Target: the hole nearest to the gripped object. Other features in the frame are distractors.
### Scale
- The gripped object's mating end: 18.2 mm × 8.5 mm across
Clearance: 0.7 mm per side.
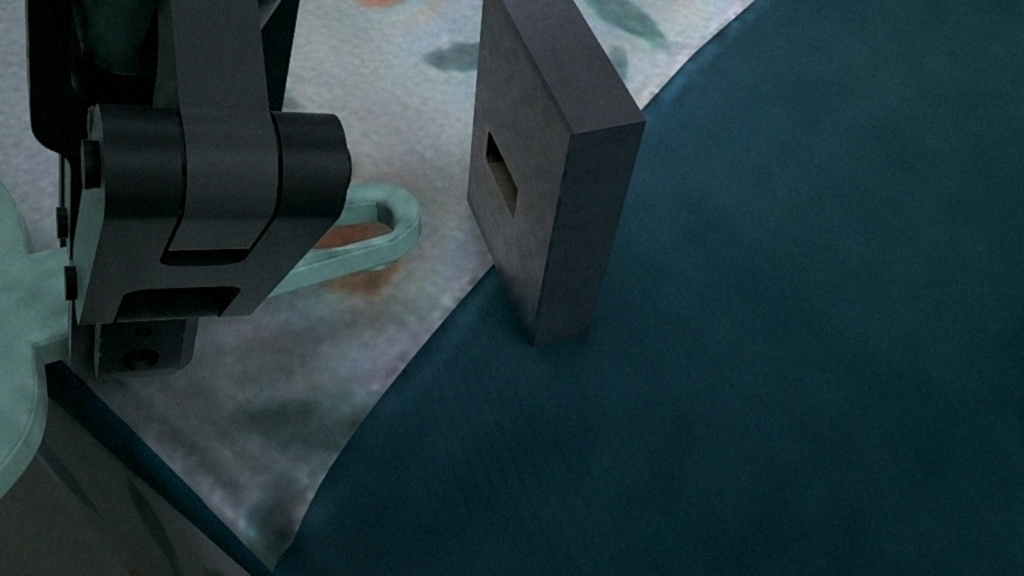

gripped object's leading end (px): (419, 212)
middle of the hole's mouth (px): (501, 173)
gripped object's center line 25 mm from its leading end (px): (306, 238)
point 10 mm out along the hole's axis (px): (458, 181)
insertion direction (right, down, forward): [0.94, -0.22, 0.27]
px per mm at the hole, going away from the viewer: 1.3
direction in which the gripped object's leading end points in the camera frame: [0.94, -0.24, 0.26]
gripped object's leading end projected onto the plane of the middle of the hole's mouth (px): (504, 195)
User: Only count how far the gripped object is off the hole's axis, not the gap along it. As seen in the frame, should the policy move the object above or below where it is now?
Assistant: Above
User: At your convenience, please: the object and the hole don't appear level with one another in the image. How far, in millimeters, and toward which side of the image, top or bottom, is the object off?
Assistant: Toward the bottom, 5.0 mm
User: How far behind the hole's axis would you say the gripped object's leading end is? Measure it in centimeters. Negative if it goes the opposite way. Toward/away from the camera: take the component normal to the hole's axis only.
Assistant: 0.05
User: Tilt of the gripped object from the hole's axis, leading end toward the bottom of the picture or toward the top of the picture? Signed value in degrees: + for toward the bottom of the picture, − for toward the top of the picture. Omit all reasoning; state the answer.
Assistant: -1
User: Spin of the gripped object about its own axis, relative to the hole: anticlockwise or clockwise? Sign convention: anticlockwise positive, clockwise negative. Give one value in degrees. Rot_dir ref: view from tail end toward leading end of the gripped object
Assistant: 1
